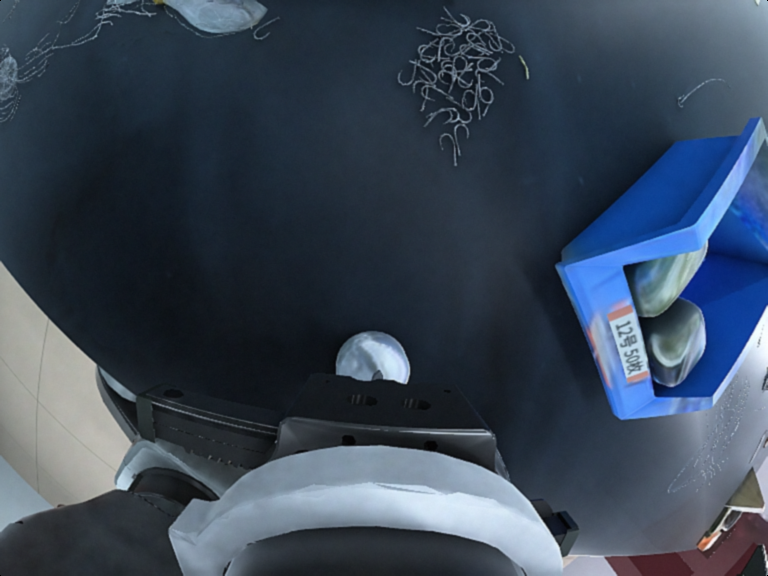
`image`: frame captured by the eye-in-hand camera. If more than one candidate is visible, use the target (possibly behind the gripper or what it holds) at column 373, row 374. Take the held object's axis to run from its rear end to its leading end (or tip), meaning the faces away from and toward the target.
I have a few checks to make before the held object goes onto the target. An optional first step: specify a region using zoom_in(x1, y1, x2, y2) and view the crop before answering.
zoom_in(290, 310, 430, 450)
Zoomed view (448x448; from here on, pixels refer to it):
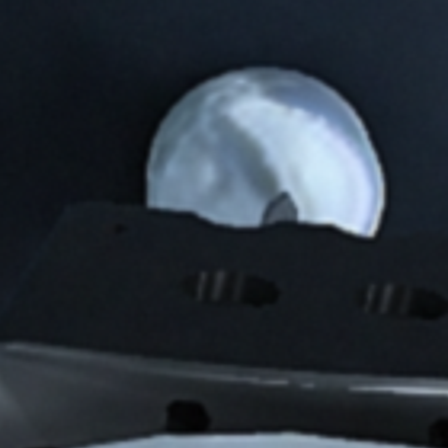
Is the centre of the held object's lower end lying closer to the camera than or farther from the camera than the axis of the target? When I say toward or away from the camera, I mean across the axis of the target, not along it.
Farther
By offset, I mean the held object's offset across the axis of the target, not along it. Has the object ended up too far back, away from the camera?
Yes
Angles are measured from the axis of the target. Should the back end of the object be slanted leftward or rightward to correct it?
It should be slanted rightward.
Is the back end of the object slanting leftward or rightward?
It slants leftward.
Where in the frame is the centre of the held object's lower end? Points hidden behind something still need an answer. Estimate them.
(271, 245)
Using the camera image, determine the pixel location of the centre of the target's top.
(267, 206)
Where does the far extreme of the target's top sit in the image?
(285, 301)
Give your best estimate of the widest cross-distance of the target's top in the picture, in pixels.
232 px
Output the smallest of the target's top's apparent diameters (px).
202 px
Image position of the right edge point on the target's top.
(381, 184)
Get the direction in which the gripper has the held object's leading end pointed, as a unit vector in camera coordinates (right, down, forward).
[0.01, -0.21, 0.98]
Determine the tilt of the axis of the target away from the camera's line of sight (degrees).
28°
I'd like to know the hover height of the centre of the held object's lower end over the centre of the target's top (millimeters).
7.6 mm
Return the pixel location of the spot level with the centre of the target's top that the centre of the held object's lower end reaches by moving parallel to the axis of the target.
(266, 221)
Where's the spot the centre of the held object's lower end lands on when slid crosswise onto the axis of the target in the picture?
(271, 230)
